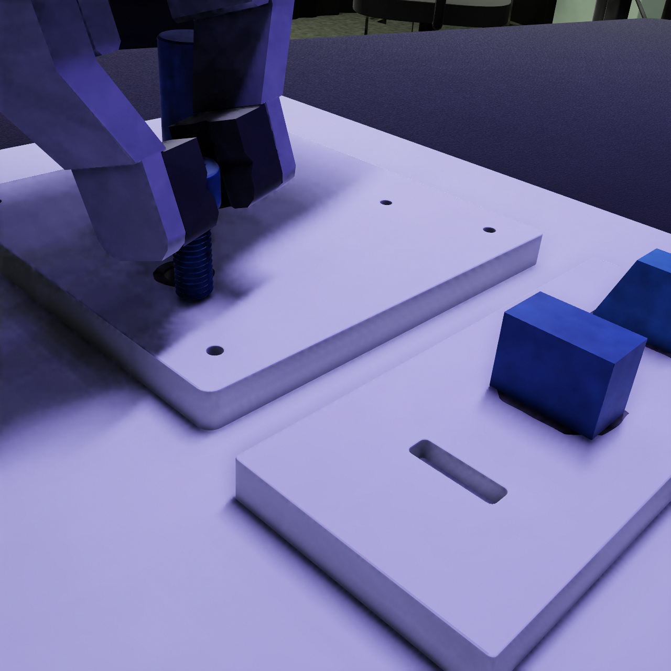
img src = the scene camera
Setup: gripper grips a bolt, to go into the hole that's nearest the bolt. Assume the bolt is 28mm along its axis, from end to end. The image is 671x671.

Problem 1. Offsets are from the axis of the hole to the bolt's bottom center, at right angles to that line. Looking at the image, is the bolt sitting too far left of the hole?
No
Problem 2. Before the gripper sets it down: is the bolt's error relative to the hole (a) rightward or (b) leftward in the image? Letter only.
a
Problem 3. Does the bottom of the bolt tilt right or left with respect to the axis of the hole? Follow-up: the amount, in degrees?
right, 1°
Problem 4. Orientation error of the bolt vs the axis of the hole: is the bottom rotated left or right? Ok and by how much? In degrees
right, 1°
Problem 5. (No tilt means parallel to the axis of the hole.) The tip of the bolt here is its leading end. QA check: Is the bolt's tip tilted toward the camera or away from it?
The tip is tilted 3° away from the camera.
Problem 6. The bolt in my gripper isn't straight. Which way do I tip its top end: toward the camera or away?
Away from the camera.
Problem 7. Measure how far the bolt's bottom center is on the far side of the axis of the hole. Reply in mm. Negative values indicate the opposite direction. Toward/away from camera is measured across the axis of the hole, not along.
-9
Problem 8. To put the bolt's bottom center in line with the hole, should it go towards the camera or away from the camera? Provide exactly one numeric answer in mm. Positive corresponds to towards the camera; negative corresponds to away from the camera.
-9
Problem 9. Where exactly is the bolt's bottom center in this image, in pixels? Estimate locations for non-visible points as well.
[194, 290]
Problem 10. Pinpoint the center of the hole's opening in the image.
[184, 273]
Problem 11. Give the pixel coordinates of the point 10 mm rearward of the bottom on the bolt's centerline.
[192, 249]
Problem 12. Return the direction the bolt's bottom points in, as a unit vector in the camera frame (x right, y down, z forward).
[-0.05, 0.81, 0.58]
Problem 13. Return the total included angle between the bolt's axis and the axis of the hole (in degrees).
4°
